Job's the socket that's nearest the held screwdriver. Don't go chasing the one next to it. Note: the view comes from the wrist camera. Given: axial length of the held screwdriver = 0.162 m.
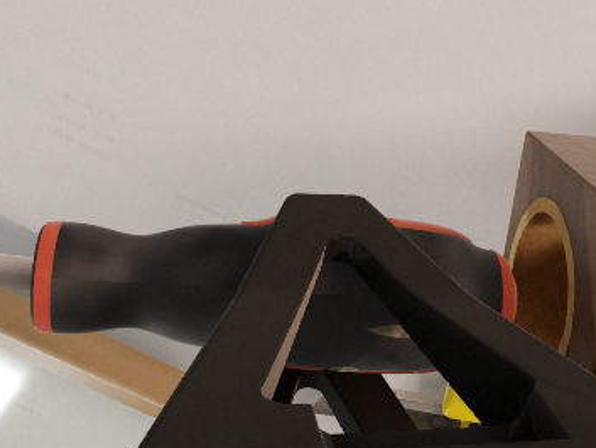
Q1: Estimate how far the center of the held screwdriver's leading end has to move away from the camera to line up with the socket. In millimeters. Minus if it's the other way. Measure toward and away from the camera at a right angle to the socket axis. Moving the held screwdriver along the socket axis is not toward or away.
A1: -2.7

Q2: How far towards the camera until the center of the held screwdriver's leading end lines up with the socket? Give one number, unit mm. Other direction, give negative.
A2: 2.7
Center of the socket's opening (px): [536, 293]
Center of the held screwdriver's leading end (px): [511, 303]
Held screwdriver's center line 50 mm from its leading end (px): [251, 283]
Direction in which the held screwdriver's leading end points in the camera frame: [0.96, 0.10, 0.25]
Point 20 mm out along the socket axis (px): [437, 288]
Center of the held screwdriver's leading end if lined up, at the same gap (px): [516, 292]
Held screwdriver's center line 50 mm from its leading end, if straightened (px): [250, 293]
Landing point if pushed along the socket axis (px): [531, 304]
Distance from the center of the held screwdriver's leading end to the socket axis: 3.5 mm
